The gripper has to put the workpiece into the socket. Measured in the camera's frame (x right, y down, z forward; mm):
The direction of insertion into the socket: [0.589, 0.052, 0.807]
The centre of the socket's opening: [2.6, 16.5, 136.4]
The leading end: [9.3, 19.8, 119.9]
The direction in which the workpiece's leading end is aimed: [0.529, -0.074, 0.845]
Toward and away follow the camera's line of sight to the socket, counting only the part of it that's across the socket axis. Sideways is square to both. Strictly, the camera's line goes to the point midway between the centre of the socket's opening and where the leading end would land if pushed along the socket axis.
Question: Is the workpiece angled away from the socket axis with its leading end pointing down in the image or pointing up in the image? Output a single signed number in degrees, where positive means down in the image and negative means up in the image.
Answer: -8

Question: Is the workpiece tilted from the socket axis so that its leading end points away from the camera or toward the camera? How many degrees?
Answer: away, 3°

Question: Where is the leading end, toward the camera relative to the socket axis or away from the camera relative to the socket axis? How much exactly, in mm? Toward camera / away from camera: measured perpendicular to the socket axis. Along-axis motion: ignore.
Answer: toward, 14.3 mm

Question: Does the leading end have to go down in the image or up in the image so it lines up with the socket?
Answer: up
